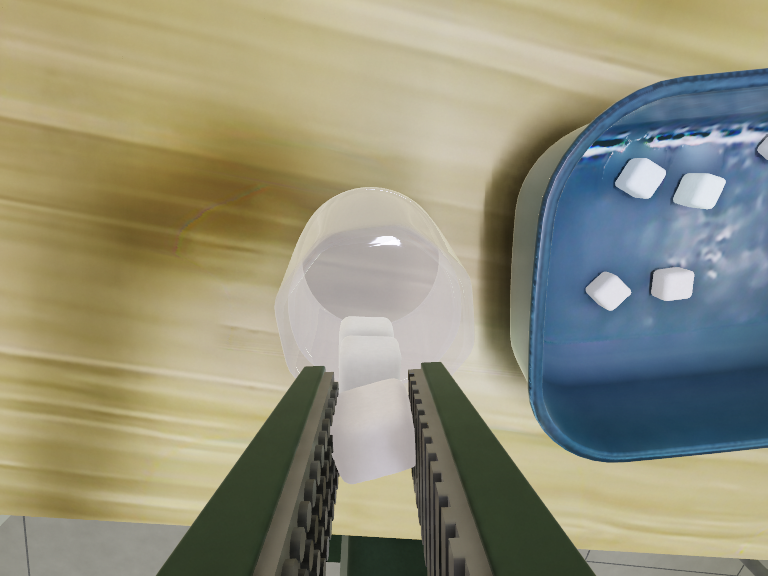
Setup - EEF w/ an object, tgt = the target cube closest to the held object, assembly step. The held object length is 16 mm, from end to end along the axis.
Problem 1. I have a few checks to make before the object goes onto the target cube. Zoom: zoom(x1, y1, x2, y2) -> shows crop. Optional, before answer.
zoom(260, 280, 460, 480)
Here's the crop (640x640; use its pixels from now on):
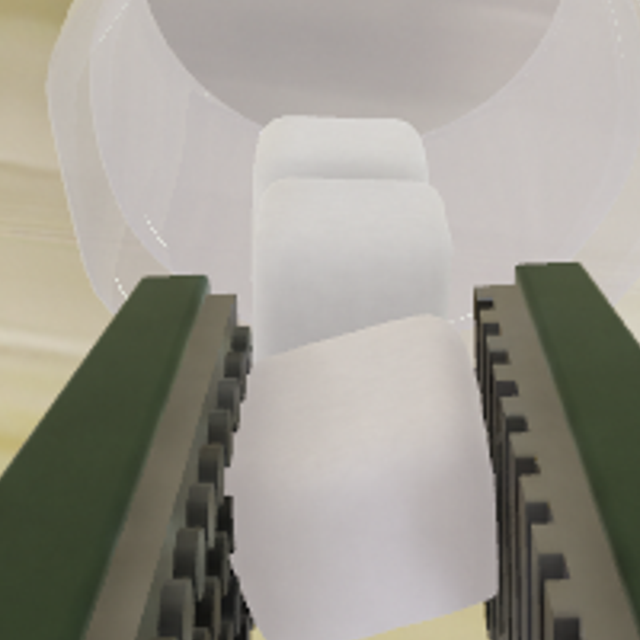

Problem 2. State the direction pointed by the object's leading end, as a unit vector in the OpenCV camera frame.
[-0.03, -0.27, 0.96]

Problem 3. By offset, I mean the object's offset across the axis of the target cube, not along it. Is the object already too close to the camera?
Yes

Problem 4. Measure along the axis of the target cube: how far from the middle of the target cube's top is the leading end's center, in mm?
13.2 mm

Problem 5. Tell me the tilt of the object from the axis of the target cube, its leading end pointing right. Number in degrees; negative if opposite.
1.5

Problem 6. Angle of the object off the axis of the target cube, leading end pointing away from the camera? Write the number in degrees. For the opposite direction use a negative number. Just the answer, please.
1.5

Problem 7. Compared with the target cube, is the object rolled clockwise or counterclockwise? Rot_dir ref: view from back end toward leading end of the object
Counterclockwise

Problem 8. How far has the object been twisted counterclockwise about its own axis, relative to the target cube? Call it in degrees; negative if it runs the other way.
20.2

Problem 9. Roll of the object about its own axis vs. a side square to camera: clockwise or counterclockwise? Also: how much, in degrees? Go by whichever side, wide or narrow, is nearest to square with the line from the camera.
Counterclockwise, 16.6 degrees

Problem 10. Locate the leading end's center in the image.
(364, 399)

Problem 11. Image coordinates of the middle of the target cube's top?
(351, 326)

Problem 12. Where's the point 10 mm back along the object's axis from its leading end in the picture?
(365, 491)

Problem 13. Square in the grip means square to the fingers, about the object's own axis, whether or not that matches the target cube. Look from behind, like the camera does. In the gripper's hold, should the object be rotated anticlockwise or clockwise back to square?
It should be rotated clockwise by 15.1 degrees.

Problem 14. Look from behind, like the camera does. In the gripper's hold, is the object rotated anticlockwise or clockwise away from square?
It's rotated anticlockwise by 15.1 degrees.

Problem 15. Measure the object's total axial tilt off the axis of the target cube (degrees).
2.1 degrees
